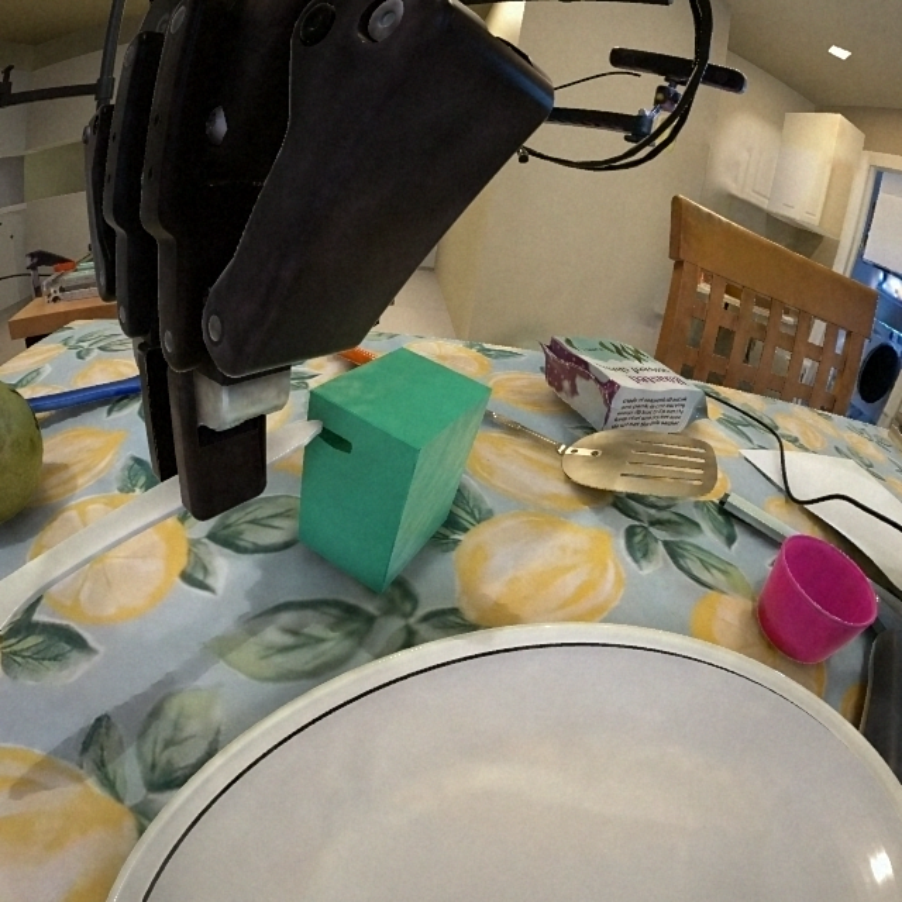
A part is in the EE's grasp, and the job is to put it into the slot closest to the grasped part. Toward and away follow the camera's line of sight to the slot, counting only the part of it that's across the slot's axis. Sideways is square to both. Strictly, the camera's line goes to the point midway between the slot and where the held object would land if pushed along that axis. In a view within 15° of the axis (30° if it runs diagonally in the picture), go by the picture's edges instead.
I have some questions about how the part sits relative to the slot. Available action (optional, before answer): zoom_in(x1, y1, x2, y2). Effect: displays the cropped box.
zoom_in(240, 360, 390, 510)
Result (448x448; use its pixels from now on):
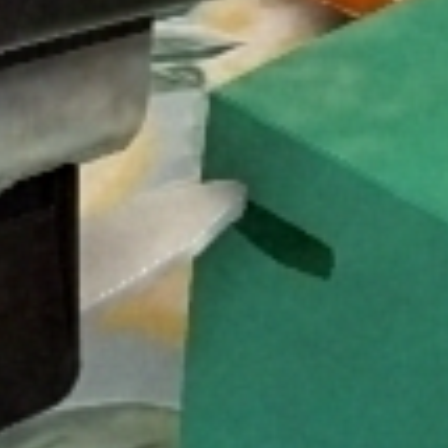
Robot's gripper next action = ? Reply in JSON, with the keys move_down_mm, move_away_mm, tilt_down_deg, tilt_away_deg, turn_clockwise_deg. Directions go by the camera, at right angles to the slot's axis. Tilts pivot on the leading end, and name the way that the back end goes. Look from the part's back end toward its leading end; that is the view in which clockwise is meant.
{"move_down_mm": 6.3, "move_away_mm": 0.3, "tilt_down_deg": 3, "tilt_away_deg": -6, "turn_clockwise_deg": 0}
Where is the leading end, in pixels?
(239, 192)
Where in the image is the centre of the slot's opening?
(278, 239)
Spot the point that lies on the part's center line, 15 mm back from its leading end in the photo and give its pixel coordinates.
(128, 248)
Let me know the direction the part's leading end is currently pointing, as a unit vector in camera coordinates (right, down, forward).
[0.54, -0.39, 0.74]
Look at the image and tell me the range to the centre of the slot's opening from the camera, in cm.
14.5 cm
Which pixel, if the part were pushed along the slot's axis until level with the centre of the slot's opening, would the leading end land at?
(250, 186)
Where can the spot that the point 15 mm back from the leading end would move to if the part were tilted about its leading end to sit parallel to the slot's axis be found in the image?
(139, 251)
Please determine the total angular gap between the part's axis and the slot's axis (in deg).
7
